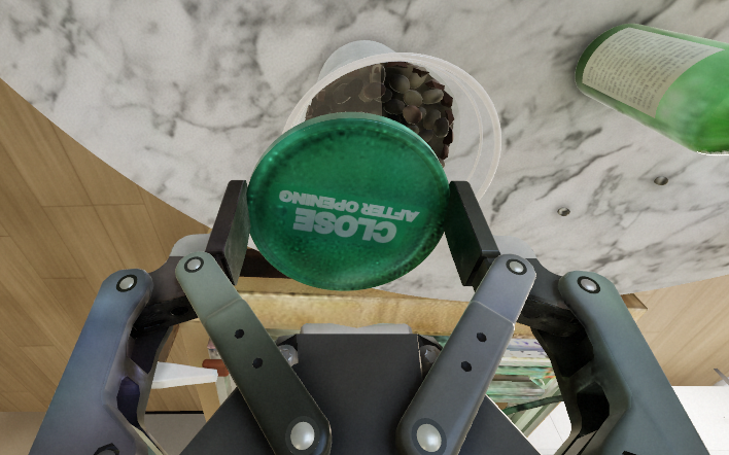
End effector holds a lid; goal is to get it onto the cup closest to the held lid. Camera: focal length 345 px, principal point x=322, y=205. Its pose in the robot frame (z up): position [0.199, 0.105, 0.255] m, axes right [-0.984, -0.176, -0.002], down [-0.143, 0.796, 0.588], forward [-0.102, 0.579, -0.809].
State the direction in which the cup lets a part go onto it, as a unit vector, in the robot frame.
[0.00, 0.00, -1.00]

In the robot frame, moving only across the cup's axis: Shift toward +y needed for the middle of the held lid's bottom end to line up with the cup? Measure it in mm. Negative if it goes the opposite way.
-16

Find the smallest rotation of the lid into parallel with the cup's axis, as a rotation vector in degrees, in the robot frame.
[-4, -1, 0]

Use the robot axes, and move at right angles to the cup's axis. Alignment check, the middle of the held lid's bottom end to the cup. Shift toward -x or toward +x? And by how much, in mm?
16 mm -x

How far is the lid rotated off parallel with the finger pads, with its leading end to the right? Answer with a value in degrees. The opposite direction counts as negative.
0

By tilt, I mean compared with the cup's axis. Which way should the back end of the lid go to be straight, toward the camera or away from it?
Away from the camera, by 4°.

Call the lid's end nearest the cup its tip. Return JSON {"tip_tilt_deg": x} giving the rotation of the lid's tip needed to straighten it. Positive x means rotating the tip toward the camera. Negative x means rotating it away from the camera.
{"tip_tilt_deg": 4}

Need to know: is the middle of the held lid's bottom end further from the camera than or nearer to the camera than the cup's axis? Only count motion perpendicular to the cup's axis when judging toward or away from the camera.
further

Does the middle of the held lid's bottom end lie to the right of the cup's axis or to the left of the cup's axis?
left

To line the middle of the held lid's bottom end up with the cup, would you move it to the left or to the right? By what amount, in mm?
21 mm right

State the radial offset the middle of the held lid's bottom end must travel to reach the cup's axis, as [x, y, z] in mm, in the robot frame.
[-15.8, -16.3, 0.0]

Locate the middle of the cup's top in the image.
x=387, y=170

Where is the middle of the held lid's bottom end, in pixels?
x=346, y=209

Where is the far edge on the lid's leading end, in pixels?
x=362, y=280

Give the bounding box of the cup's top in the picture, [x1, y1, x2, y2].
[277, 53, 502, 250]

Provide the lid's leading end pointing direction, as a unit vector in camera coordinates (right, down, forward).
[0.01, -0.53, 0.85]

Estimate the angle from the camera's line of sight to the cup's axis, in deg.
32

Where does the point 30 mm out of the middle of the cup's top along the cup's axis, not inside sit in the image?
x=399, y=211

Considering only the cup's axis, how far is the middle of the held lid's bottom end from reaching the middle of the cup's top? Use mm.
11 mm

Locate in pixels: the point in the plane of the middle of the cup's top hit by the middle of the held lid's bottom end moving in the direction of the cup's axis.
x=344, y=195

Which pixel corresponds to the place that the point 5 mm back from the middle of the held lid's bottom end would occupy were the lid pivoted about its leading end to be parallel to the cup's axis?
x=346, y=216

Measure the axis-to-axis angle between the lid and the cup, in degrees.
4
